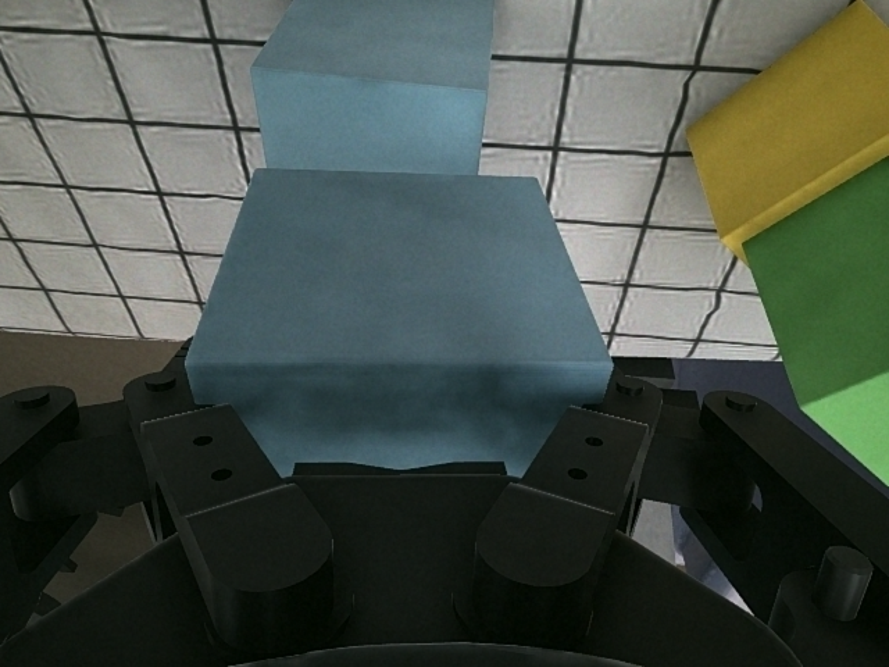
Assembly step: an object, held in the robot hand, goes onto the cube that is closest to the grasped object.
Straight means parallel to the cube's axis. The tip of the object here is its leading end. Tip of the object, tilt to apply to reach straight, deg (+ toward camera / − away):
10°
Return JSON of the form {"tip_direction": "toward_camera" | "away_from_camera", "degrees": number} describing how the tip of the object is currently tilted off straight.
{"tip_direction": "away_from_camera", "degrees": 10}
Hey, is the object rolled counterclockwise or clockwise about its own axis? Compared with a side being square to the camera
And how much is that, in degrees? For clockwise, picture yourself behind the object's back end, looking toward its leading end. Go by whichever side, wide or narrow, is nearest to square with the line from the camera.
Clockwise, 2°
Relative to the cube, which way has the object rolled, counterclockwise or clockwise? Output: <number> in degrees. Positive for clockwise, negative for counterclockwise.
1
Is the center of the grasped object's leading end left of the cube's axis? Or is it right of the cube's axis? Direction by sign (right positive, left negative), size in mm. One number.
15.2
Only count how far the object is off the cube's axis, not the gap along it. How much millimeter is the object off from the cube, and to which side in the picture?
15.2 mm to the right
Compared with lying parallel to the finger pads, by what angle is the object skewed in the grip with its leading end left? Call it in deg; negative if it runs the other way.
1
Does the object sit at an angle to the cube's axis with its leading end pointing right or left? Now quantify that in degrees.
Left, 7°
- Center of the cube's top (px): (370, 182)
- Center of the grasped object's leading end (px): (396, 287)
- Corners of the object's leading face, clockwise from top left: (254, 165), (537, 175), (502, 378), (282, 378)
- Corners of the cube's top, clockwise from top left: (246, 67), (488, 91), (467, 272), (279, 252)
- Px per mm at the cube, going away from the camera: 2.5
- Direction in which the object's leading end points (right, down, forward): [-0.07, -0.64, 0.77]
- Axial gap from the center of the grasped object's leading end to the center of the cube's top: 48.7 mm
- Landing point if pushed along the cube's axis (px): (416, 187)
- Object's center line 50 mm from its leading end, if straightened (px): (365, 439)
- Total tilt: 12°
